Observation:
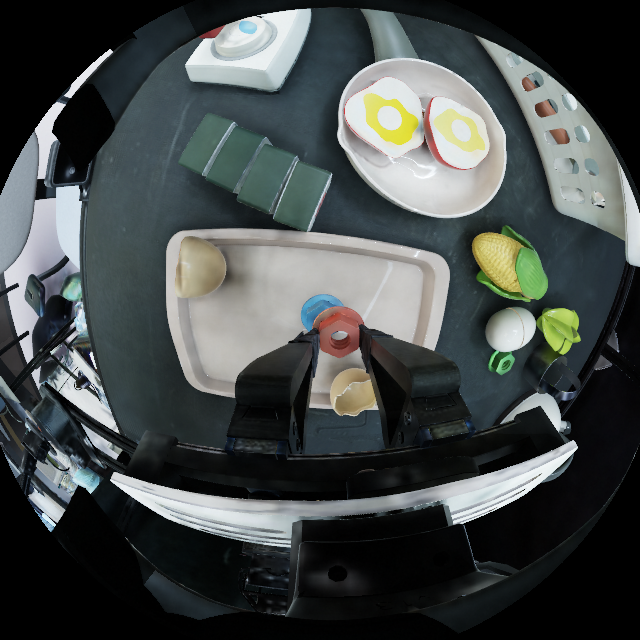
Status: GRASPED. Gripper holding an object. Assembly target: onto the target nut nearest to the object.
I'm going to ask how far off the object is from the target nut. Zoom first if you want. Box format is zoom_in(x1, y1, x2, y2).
zoom_in(280, 260, 390, 370)
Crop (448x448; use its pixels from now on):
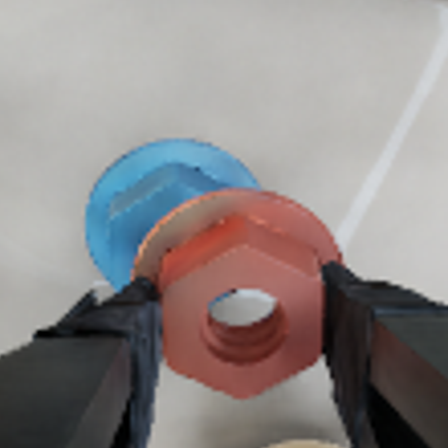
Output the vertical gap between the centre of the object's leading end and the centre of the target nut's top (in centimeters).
1.49 cm
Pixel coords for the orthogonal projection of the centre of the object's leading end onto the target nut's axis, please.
(178, 294)
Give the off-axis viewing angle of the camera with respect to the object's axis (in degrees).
29°
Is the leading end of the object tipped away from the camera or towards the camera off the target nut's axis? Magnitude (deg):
Towards, 2°
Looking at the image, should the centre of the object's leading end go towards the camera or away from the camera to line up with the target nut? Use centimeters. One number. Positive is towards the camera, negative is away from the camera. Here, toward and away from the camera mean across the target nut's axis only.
-0.08
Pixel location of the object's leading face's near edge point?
(231, 185)
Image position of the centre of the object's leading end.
(238, 285)
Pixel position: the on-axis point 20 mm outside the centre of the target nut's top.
(178, 309)
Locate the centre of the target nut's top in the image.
(177, 255)
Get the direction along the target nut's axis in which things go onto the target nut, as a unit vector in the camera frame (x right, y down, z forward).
[0.00, -0.41, 0.91]
